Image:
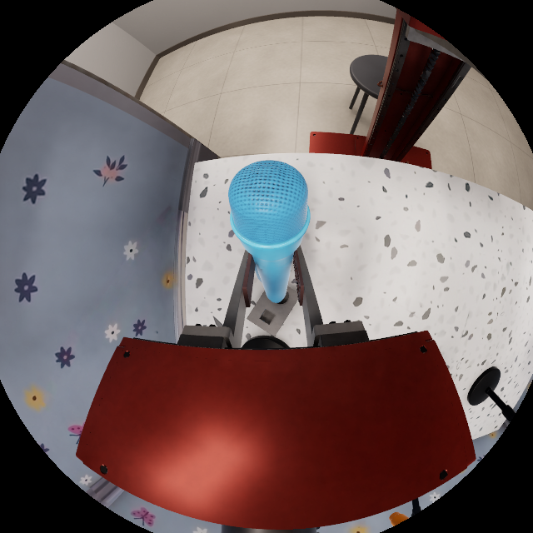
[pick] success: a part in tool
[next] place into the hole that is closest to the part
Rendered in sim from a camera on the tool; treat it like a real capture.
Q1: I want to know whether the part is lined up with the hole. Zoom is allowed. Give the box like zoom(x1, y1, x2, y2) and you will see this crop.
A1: zoom(230, 250, 330, 350)
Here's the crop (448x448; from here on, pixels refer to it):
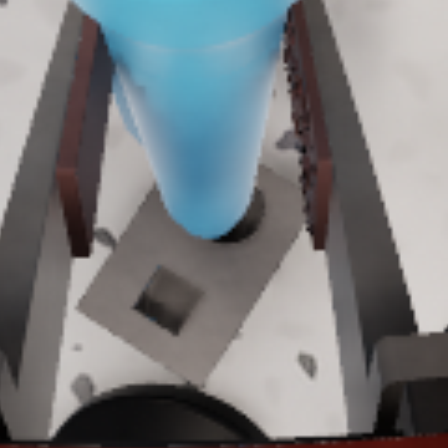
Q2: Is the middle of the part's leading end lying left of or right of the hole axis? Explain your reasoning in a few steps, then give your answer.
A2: Leading end at (208, 207), hole at (227, 206)
Gap along the axis ≈ 3.6 mm
Pushed straight in, it lands at (208, 207)
Its miss has a component of 19.0 px left
Scale that way ≈ 2.84 px/mm
Offset = 19.0 / 2.84 = 6.7 mm
=> left
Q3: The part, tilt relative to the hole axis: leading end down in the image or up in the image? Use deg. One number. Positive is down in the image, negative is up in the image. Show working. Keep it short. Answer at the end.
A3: Leading end at (208, 207)
50 mm back along its center line: (205, 163)
If it were straight, that would be at (204, 196)
The difference has a component of 33.3 px up in the image
At about 3.39 px/mm, that's 33.3 / 3.39 = 9.8 mm
Its back end leans asin(9.8 / 50) = 11° that way, so its leading end points down in the image
=> 11
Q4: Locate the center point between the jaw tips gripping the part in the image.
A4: (196, 25)
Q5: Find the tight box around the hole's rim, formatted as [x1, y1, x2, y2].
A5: [190, 169, 264, 243]
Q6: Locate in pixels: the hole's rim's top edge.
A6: (227, 169)
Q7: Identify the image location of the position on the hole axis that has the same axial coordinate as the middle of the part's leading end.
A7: (227, 205)
